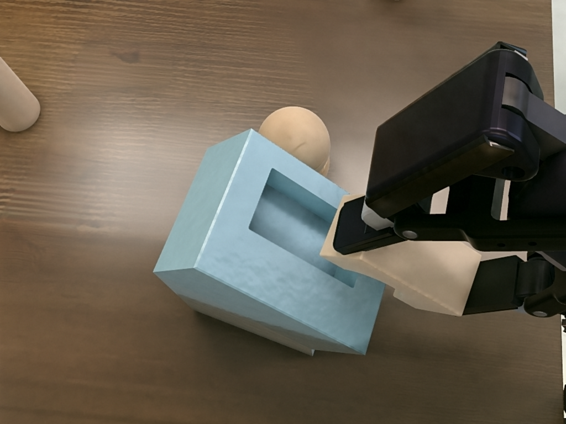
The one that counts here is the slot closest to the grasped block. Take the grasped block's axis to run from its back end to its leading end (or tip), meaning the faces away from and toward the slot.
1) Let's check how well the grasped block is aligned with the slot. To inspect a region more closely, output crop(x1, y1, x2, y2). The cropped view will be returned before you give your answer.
crop(140, 114, 450, 424)
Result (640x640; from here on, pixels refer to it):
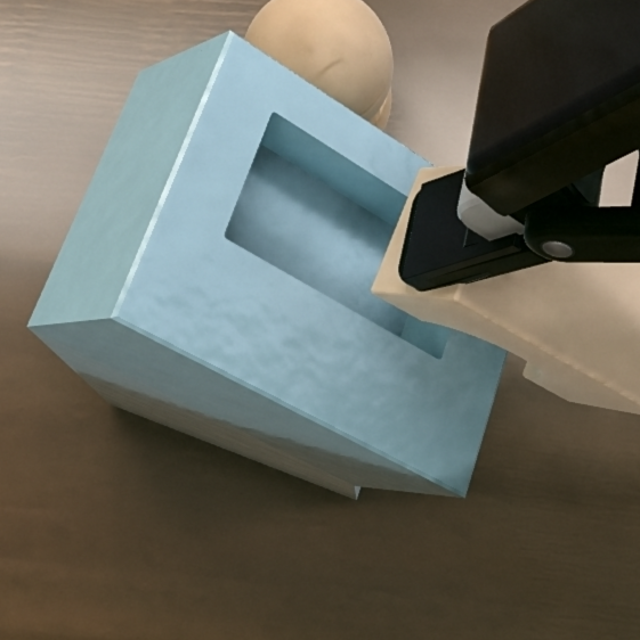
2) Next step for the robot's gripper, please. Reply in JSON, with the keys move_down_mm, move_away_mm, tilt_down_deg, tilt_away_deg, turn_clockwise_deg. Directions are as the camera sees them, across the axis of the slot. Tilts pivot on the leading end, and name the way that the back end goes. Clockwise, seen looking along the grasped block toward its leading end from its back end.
{"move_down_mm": -14.3, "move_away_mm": -25.9, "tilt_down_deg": -6, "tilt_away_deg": 4, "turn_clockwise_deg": 1}
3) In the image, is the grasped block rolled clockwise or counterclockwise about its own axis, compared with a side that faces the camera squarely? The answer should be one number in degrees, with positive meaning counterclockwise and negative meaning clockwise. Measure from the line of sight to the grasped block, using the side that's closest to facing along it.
-20.9
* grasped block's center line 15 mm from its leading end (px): (542, 292)
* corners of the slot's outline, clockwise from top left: (272, 110), (478, 241), (440, 360), (222, 236)
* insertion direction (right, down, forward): [-0.55, 0.12, 0.82]
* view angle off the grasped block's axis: 39.3 deg
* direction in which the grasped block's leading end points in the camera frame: [-0.50, 0.01, 0.86]
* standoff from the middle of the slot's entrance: 13.0 mm
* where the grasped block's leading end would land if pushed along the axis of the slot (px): (457, 292)
